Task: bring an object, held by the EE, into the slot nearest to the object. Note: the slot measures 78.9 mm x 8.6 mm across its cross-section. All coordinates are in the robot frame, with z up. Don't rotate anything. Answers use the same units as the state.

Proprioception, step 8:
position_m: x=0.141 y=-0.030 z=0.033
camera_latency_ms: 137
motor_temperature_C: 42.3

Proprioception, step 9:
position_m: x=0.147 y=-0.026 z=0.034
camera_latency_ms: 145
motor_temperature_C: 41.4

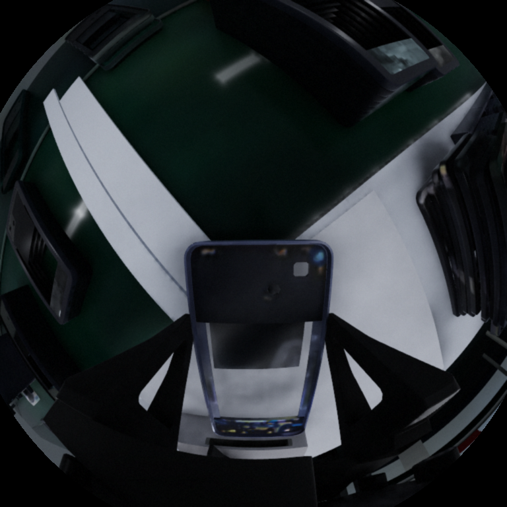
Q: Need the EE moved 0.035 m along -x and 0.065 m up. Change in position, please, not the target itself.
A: x=-0.035 y=0.000 z=0.065
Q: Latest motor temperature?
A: 41.4 C
